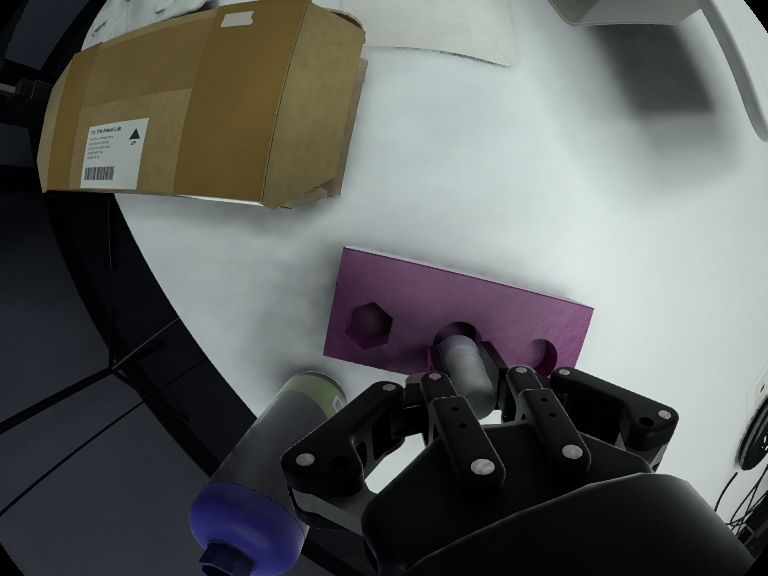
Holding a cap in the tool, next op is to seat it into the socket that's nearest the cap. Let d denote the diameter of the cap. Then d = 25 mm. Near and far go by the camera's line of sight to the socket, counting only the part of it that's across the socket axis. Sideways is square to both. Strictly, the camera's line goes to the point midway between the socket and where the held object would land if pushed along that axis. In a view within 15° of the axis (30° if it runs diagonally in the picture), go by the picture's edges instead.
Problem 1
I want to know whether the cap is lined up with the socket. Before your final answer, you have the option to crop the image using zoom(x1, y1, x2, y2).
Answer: zoom(400, 290, 520, 410)
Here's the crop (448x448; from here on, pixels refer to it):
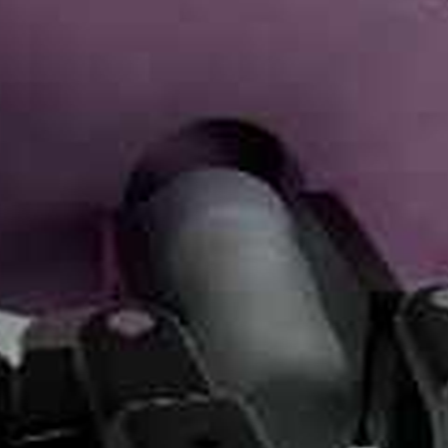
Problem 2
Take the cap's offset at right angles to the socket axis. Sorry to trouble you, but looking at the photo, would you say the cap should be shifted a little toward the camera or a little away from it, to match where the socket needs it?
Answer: toward
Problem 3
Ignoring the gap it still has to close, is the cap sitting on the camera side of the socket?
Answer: No
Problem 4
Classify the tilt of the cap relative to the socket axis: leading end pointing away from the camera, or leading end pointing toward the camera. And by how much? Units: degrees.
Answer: Toward, 4 deg
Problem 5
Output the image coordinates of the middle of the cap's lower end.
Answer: (209, 243)
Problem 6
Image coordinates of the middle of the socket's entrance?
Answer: (216, 209)
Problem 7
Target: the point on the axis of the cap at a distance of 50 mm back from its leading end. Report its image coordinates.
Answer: (283, 425)
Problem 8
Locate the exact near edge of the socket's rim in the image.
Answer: (178, 127)
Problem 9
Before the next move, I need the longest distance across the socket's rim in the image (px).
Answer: 189 px
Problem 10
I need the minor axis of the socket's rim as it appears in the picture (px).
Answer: 173 px
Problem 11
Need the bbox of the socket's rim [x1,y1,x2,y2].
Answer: [122, 117, 308, 295]
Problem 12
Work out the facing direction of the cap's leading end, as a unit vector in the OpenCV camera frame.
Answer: [0.03, -0.22, 0.97]
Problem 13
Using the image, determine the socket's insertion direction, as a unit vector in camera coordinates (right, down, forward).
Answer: [0.06, -0.15, 0.99]
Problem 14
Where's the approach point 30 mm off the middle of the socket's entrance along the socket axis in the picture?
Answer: (254, 285)
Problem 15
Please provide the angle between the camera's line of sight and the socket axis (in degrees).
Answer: 21 deg
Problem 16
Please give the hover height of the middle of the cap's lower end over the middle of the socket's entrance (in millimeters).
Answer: 1.0 mm
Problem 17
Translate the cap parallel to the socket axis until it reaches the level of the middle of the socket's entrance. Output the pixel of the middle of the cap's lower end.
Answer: (208, 241)
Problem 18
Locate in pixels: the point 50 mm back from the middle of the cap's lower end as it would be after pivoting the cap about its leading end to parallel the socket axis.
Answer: (276, 398)
